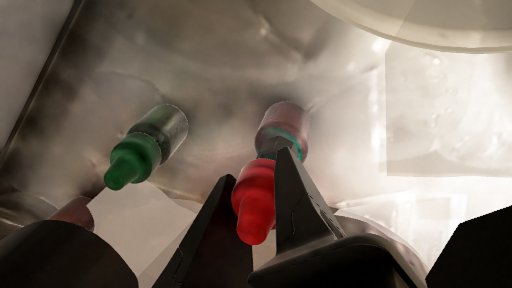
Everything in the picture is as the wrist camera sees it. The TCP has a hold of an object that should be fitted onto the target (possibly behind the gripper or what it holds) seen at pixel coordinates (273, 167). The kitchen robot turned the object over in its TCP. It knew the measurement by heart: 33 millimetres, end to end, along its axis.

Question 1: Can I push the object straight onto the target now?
No. Shift the object 2 mm away from the camera. Then push it straight on.
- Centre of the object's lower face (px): (267, 183)
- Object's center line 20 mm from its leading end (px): (256, 212)
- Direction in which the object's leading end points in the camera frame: [0.21, -0.39, 0.90]
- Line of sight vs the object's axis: 30 deg
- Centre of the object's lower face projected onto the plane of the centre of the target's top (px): (275, 163)
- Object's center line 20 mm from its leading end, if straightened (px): (256, 211)
